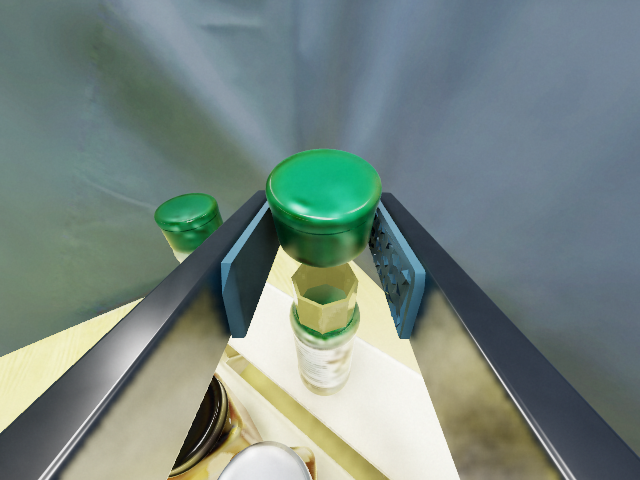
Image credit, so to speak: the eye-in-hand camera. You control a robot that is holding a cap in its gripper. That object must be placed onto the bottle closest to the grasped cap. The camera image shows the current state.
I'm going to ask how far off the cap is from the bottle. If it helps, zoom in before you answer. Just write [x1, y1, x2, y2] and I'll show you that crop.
[200, 80, 440, 320]
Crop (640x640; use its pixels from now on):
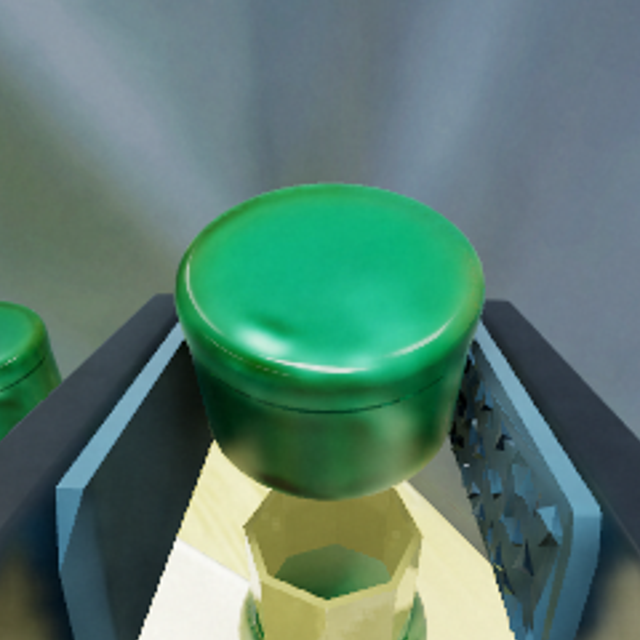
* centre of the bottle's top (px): [331, 530]
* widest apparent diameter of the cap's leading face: 246 px
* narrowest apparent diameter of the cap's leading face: 187 px
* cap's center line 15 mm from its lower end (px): [329, 317]
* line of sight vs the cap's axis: 41°
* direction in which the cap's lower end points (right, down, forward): [0.02, 0.62, 0.79]
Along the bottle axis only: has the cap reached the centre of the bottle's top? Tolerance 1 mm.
no
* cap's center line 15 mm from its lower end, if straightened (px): [328, 303]
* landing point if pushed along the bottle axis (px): [330, 513]
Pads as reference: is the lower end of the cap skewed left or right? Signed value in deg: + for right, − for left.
1
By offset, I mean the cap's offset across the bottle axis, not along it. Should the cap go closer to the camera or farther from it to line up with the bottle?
Closer
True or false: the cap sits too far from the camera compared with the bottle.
True
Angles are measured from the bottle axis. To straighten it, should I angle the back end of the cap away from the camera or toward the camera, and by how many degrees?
Away from the camera, 11 degrees
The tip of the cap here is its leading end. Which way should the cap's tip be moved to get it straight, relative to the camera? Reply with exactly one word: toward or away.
toward
